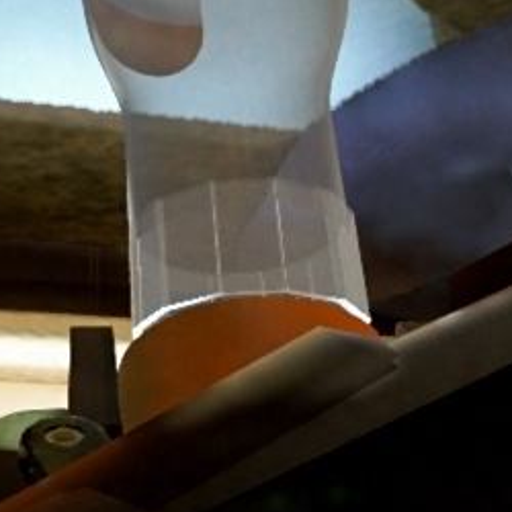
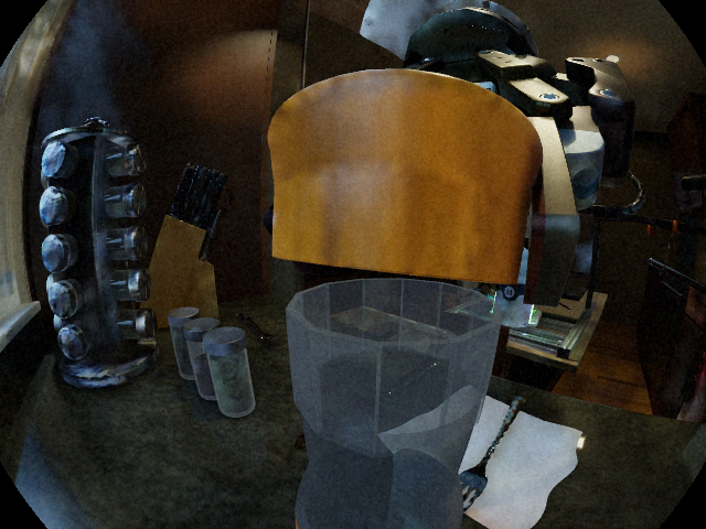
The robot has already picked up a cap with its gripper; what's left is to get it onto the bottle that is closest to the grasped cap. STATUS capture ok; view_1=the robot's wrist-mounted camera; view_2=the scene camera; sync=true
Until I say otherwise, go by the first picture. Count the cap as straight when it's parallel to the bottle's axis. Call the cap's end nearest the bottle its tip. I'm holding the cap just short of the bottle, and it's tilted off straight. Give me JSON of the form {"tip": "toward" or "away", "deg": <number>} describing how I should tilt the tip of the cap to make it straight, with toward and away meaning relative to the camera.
{"tip": "toward", "deg": 10}
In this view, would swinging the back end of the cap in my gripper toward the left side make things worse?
No
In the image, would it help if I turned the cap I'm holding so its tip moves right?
Yes
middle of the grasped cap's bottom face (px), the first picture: [249, 366]
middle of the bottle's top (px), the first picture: [248, 335]
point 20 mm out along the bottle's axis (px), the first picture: [259, 450]
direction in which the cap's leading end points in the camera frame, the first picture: [0.00, -0.78, 0.63]
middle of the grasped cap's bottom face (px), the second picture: [394, 271]
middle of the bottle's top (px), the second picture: [395, 300]
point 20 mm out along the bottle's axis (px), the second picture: [397, 193]
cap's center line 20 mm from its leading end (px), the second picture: [403, 168]
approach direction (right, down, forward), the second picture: [0.00, 0.99, 0.16]
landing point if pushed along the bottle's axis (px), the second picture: [393, 299]
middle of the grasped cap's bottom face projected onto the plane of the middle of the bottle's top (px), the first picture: [246, 335]
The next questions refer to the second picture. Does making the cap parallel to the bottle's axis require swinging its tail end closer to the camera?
yes
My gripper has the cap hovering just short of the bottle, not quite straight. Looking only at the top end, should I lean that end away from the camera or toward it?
Toward the camera.
